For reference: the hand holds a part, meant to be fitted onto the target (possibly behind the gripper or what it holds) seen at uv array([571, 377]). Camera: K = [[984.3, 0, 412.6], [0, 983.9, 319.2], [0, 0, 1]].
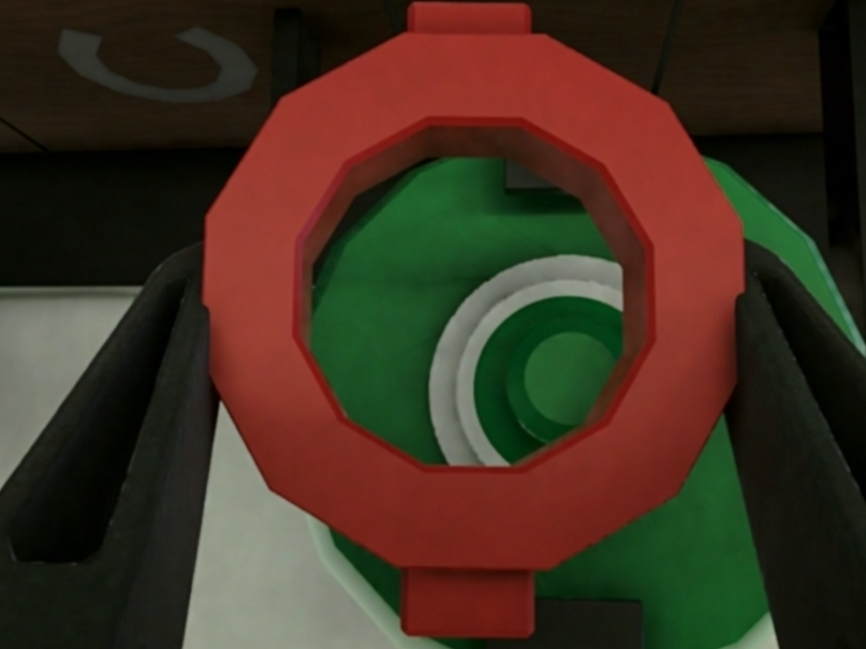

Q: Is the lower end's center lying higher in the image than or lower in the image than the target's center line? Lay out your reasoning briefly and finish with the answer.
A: Lower end at (466, 309), target at (571, 377)
Gap along the axis ≈ 25.8 mm
Pushed straight on, it lands at (479, 338)
Its miss has a component of 40.6 px up in the image
Scale that way ≈ 6.52 px/mm
Offset = 40.6 / 6.52 = 6.2 mm
Answer: Higher
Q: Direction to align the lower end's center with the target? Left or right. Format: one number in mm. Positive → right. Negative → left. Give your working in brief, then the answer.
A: Lower end at (466, 309), target at (571, 377)
Gap along the axis ≈ 25.8 mm
Pushed straight on, it lands at (479, 338)
Its miss has a component of 91.4 px left
Scale that way ≈ 6.61 px/mm
Offset = 91.4 / 6.61 = 13.8 mm
Answer: 13.8
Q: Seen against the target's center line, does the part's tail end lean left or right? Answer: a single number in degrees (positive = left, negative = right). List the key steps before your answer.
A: Lower end at (466, 309)
10 mm back along its center line: (472, 296)
If it were straight, that would be at (460, 294)
The difference has a component of 11.7 px right
At about 8.47 px/mm, that's 11.7 / 8.47 = 1.4 mm
Its tail end leans asin(1.4 / 10) = 8° that way, so its lower end points left
Answer: -8
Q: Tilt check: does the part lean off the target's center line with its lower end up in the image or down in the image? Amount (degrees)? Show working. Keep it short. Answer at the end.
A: Lower end at (466, 309)
10 mm back along its center line: (472, 296)
If it were straight, that would be at (460, 294)
The difference has a component of 2.1 px down in the image
At about 8.32 px/mm, that's 2.1 / 8.32 = 0.3 mm
Its tail end leans asin(0.3 / 10) = 2° that way, so its lower end points up in the image
Answer: 2° up
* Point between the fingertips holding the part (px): (467, 271)
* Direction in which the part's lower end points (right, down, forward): [-0.01, 0.14, 0.99]
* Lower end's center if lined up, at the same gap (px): (577, 355)
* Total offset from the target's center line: 15.2 mm
